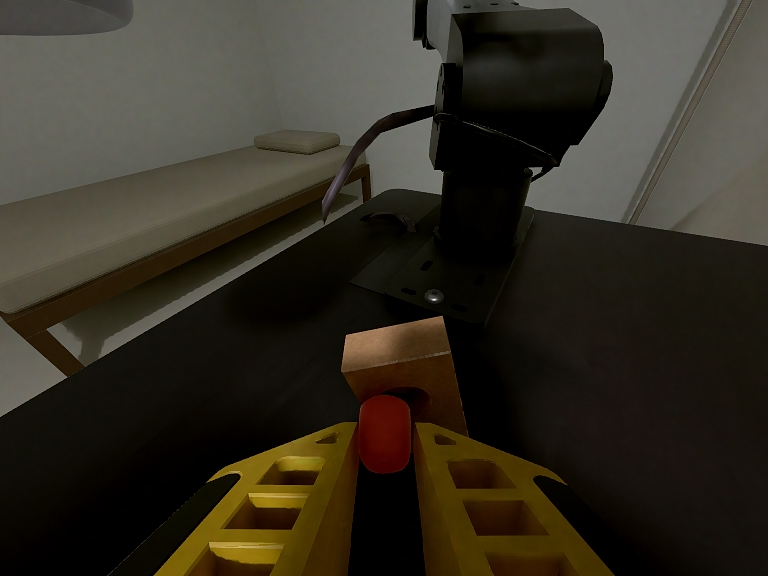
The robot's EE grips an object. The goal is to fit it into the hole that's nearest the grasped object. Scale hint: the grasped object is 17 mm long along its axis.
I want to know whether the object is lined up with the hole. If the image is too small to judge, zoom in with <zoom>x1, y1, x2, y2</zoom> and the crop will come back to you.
<zoom>310, 340, 470, 500</zoom>
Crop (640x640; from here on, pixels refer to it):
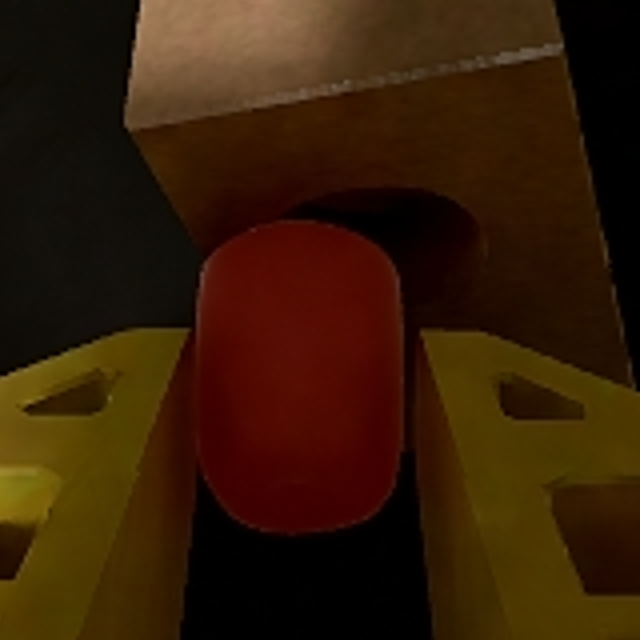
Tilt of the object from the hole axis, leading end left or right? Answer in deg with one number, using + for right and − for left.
0
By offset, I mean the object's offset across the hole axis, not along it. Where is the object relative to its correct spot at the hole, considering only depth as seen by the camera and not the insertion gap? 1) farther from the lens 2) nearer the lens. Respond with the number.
2
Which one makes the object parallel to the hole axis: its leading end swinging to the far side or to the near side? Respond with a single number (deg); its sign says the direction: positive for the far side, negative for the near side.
-5
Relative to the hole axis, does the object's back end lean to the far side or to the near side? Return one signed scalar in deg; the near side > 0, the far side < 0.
+5
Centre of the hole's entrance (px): (375, 252)
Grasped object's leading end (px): (300, 280)
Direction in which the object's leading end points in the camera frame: [0.01, -0.54, 0.84]
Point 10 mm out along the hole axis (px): (382, 371)
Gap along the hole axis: 3.4 mm
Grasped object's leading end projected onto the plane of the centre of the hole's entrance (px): (300, 241)
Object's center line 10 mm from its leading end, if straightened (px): (300, 407)
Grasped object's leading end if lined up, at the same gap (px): (377, 291)
